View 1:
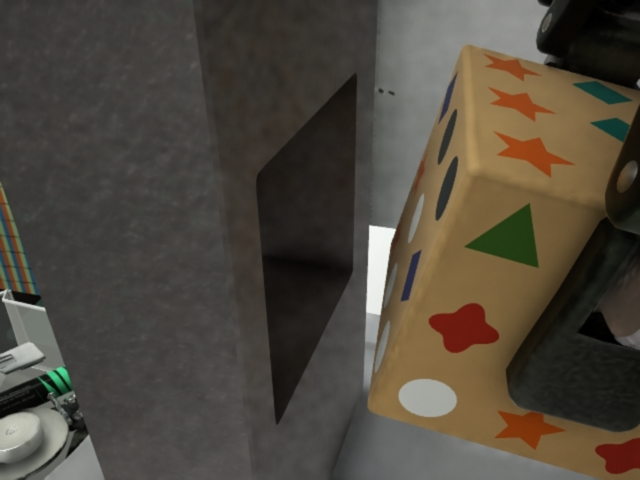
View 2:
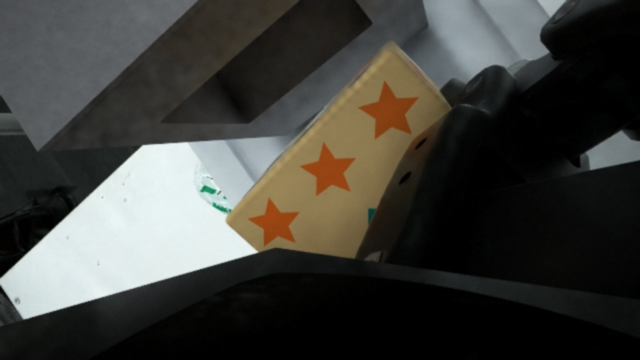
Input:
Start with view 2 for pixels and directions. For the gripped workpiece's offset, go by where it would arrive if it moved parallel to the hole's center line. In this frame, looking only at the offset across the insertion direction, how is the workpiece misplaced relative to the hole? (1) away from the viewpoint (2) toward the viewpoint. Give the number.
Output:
2

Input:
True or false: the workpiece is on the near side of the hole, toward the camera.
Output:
True

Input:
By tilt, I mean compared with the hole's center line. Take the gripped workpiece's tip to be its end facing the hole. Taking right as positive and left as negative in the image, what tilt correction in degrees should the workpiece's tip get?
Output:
11°

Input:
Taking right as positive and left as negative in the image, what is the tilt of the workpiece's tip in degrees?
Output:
-11°

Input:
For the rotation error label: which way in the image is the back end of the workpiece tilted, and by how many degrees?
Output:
Right, 11°

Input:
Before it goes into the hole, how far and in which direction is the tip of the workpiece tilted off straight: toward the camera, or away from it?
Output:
11° toward the camera

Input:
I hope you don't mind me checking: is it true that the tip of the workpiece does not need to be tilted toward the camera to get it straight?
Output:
Yes
